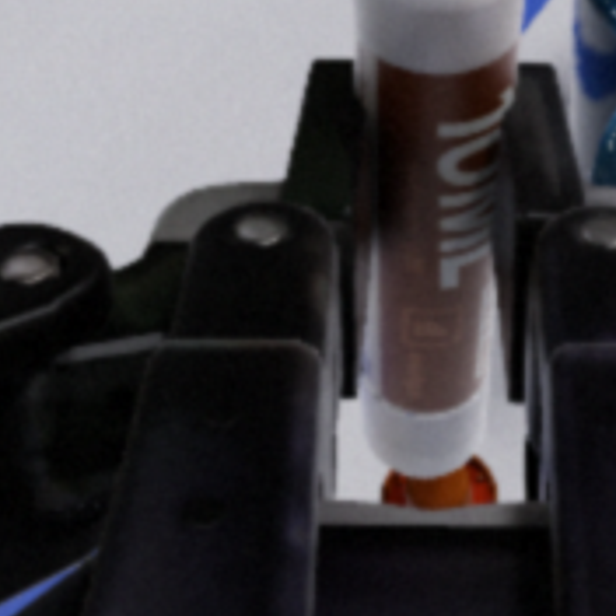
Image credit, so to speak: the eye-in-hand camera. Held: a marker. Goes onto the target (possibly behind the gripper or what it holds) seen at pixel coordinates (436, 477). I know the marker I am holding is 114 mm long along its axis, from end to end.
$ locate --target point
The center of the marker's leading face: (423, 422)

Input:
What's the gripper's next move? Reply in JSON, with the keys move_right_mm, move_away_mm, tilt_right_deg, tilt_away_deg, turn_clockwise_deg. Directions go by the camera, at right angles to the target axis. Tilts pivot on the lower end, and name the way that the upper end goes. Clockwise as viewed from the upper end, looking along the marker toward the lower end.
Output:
{"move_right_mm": 0.8, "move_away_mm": 1.6, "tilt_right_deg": -5, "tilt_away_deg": 3, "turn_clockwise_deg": 0}
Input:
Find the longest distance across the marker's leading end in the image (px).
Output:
123 px
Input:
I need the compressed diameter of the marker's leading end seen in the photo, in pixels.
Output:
109 px
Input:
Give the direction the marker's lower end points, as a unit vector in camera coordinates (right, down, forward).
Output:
[-0.02, 0.69, 0.72]
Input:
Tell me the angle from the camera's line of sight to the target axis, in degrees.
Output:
30 degrees
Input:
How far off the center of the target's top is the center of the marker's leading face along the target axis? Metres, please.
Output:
0.0185 m
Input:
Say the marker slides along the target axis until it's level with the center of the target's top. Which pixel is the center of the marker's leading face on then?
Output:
(432, 487)
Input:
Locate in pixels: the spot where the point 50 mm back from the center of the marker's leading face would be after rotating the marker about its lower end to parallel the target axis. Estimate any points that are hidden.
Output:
(392, 194)
